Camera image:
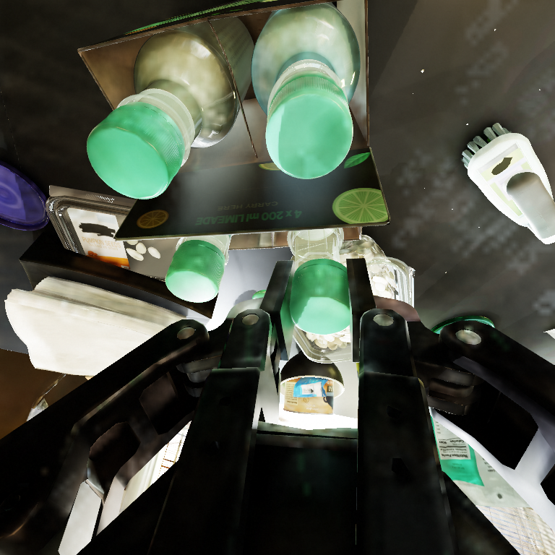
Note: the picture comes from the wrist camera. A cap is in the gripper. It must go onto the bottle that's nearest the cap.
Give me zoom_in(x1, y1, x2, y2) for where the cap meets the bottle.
zoom_in(270, 220, 380, 330)
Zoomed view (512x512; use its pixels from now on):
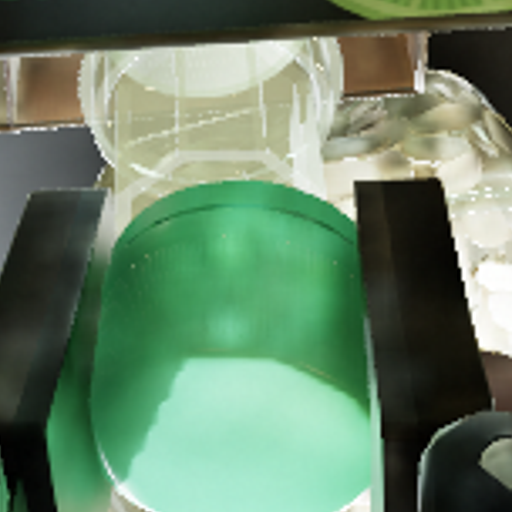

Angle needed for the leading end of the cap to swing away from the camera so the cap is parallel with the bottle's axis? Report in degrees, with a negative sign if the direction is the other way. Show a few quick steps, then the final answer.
Leading end at [242, 281]
10 mm back along its center line: [238, 362]
If it were straight, that would be at [249, 368]
The difference has a component of 6.1 px toward the camera
At about 7.14 px/mm, that's 6.1 / 7.14 = 0.9 mm
Its tail end leans asin(0.9 / 10) = 5° that way, so its leading end points away from the camera
Answer: -5

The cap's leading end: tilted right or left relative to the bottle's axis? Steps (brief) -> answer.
Leading end at [242, 281]
10 mm back along its center line: [238, 362]
If it were straight, that would be at [249, 368]
The difference has a component of 10.6 px left
At about 11.81 px/mm, that's 10.6 / 11.81 = 0.9 mm
Its tail end leans asin(0.9 / 10) = 5° that way, so its leading end points right
Answer: right

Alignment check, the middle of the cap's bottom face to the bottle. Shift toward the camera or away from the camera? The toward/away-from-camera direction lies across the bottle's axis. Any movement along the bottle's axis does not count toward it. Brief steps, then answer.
Leading end at [242, 281], bottle at [218, 224]
Gap along the axis ≈ 5.0 mm
Pushed straight on, it lands at [239, 242]
Its miss has a component of 19.5 px away from the camera
Scale that way ≈ 7.38 px/mm
Offset = 19.5 / 7.38 = 2.6 mm
Answer: toward

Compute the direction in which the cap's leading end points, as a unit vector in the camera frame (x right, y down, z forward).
[0.15, -0.68, 0.71]

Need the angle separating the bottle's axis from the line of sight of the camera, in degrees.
46
